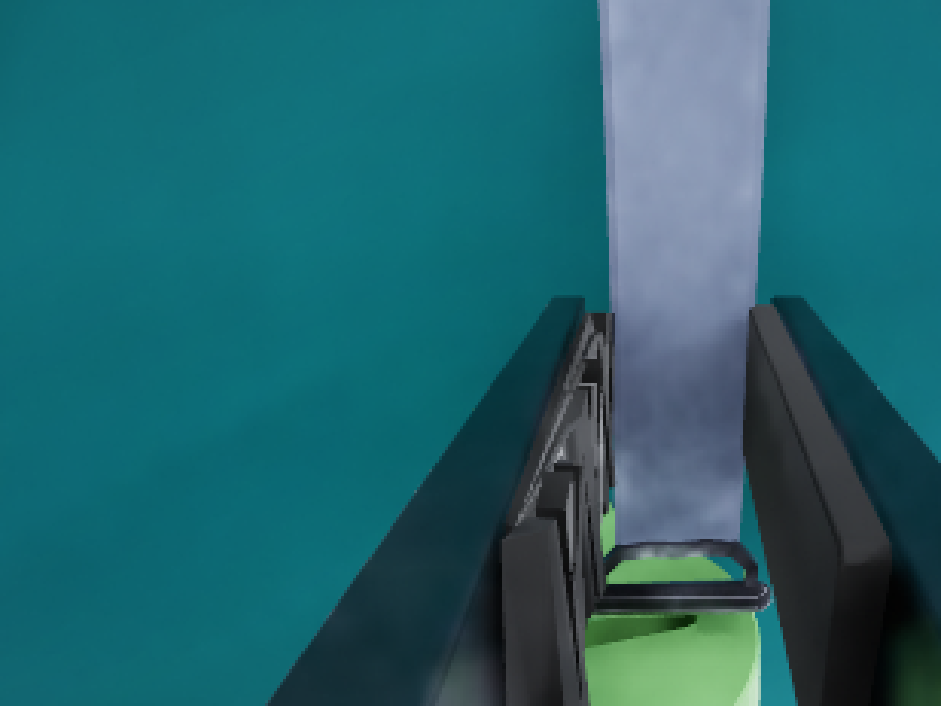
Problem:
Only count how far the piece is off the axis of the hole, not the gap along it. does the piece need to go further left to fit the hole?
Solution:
yes
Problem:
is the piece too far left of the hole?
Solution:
no
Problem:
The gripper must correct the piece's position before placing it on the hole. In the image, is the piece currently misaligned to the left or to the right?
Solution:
To the right
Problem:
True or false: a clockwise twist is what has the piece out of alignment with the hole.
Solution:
True
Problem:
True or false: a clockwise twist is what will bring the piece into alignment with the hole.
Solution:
False
